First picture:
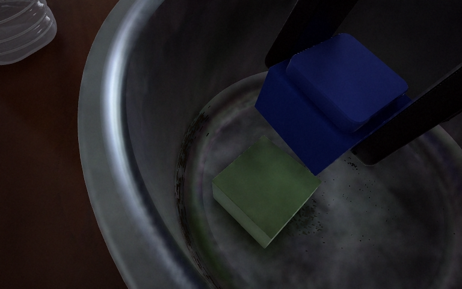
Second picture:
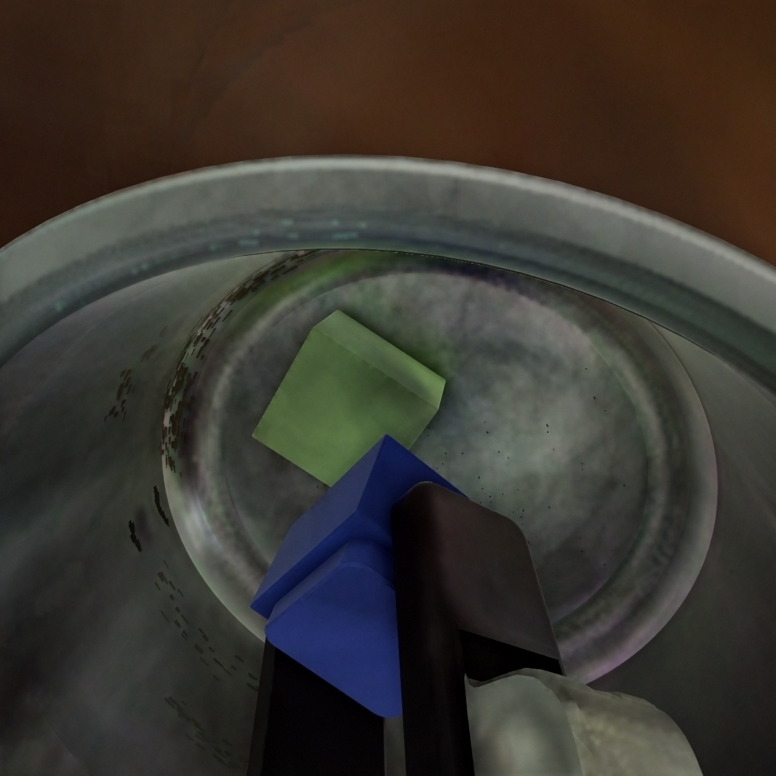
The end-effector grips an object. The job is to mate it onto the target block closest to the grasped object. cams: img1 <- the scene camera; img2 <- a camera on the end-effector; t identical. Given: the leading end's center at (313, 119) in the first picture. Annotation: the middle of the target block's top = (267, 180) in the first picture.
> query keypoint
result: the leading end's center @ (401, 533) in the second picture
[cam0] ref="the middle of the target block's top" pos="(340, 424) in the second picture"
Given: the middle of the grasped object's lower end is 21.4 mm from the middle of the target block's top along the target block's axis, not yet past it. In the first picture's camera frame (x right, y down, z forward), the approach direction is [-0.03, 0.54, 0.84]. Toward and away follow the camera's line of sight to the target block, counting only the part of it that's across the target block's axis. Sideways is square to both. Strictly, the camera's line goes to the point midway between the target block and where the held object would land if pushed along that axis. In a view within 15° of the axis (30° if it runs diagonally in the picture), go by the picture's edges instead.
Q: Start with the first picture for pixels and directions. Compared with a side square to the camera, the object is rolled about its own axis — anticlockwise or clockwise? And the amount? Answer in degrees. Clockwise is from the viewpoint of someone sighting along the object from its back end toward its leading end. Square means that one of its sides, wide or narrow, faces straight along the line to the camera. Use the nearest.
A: 15° clockwise
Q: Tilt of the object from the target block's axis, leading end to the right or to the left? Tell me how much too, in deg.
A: 8° left
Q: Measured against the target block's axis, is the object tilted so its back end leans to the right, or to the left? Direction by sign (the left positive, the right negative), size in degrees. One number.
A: -8
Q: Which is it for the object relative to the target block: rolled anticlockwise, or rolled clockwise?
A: Clockwise
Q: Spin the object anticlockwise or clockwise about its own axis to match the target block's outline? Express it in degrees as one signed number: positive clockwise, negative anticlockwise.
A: -8
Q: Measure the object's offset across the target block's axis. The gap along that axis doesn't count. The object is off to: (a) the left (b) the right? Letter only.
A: b
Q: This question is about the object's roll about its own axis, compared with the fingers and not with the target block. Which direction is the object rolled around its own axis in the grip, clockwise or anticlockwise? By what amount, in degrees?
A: 1° clockwise
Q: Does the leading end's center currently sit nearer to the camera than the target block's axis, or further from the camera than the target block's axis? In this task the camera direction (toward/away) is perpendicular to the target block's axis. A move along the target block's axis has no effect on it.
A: Further
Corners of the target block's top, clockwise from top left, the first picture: (210, 179), (263, 134), (323, 181), (271, 239)
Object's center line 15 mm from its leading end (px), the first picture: (335, 92)
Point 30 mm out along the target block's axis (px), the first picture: (282, 138)
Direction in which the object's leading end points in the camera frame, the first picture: [-0.15, 0.47, 0.87]
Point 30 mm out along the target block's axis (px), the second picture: (292, 498)
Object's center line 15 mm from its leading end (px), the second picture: (383, 600)
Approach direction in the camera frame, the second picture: [0.18, -0.35, 0.92]
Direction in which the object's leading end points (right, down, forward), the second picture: [0.22, -0.48, 0.85]
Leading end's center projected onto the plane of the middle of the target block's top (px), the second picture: (416, 474)
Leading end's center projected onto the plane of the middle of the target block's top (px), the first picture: (298, 150)
